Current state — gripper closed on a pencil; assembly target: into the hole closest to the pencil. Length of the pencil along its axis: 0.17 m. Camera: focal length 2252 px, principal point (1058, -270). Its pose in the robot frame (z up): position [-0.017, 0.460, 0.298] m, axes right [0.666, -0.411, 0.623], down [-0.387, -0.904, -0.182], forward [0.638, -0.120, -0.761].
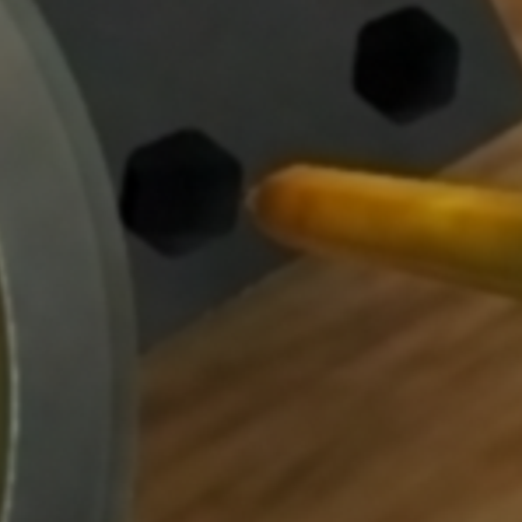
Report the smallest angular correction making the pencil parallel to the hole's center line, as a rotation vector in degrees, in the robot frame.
[-2, 5, 0]
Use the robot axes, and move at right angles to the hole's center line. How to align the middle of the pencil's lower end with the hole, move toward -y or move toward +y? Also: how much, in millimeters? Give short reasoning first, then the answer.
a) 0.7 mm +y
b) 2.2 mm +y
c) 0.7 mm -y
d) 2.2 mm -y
Move toward the bottom of the picture ≈ -0.9 mm, along [-0.44, -0.90, 0.00]
Move further from the camera ≈ -3.1 mm, along [0.90, -0.44, 0.00]
y: -0.9 × -0.9 + -3.1 × -0.44 = 2.2 mm
So: b
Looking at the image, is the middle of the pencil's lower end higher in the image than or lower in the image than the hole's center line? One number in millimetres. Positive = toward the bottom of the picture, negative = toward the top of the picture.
0.9
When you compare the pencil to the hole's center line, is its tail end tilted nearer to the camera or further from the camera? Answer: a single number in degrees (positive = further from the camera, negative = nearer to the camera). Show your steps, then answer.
Leading end at (244, 196)
50 mm back along its center line: (411, 225)
If it were straight, that would be at (452, 181)
The difference has a component of 40.7 px nearer to the camera
At about 11.53 px/mm, that's 40.7 / 11.53 = 3.5 mm
Its tail end leans asin(3.5 / 50) = 4° that way, so its leading end points further from the camera
So: -4
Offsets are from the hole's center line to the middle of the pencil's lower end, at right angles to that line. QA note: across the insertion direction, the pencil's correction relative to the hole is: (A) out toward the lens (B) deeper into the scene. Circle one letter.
A
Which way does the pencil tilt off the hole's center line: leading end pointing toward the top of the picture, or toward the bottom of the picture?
Up
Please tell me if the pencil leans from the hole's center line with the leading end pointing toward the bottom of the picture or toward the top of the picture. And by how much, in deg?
Up, 4°
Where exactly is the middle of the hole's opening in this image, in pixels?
(182, 192)
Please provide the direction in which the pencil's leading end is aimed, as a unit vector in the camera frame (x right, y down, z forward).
[-0.57, 0.12, 0.81]
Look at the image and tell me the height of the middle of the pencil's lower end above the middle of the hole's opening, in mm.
9.4 mm
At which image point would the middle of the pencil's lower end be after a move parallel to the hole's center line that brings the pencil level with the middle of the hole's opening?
(212, 198)
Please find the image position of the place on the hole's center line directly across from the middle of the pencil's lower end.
(213, 190)
